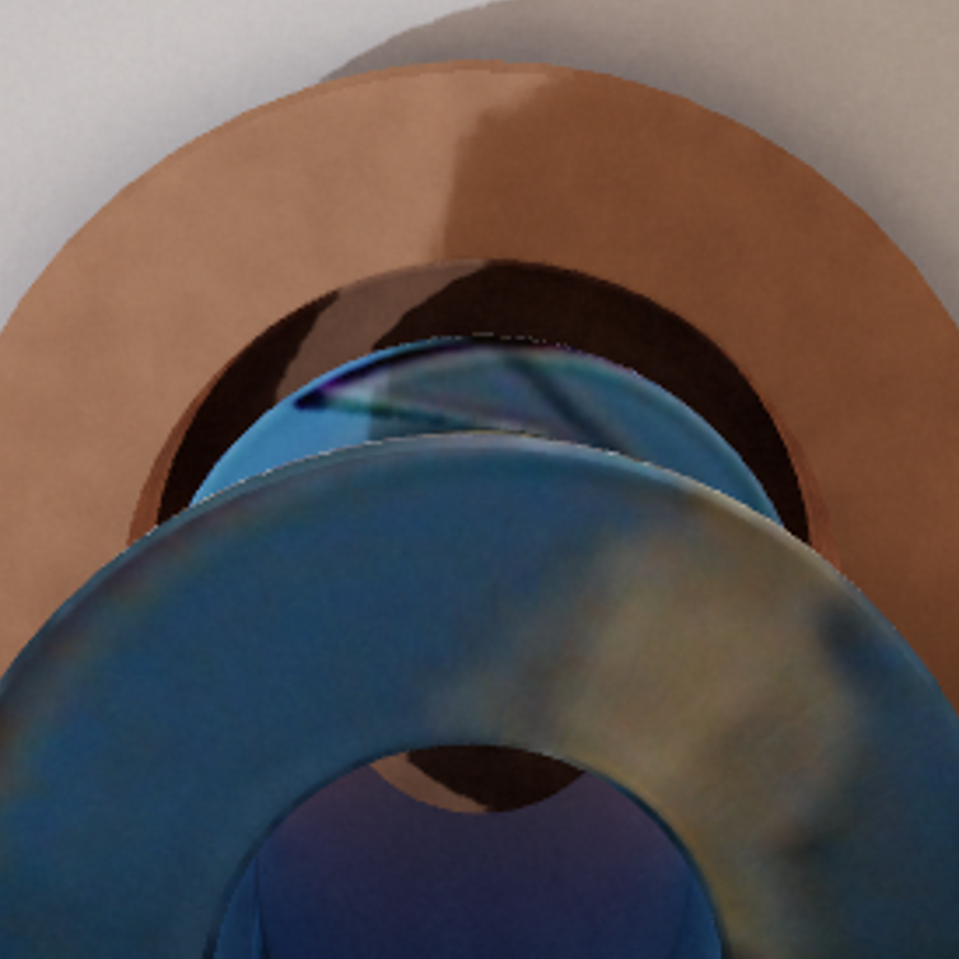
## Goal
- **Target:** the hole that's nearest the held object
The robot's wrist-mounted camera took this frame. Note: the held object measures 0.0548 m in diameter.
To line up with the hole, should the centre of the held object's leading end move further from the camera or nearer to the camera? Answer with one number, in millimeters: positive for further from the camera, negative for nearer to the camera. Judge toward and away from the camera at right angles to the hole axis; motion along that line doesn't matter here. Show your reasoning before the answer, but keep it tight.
Leading end at [481, 665], hole at [482, 620]
Gap along the axis ≈ 1.9 mm
Pushed straight in, it lands at [481, 658]
Its miss has a component of 38.3 px further from the camera
Scale that way ≈ 11.76 px/mm
Offset = 38.3 / 11.76 = 3.3 mm
Answer: -3.3
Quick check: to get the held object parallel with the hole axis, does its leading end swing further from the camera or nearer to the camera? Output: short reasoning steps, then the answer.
If it were straight, the held object would be seen about 17° from end-on
It's seen about 16° from end-on
Its rear end leans 17 - 16 = 1° nearer to the camera, so its leading end points further from the camera
Answer: nearer
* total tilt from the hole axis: 2°
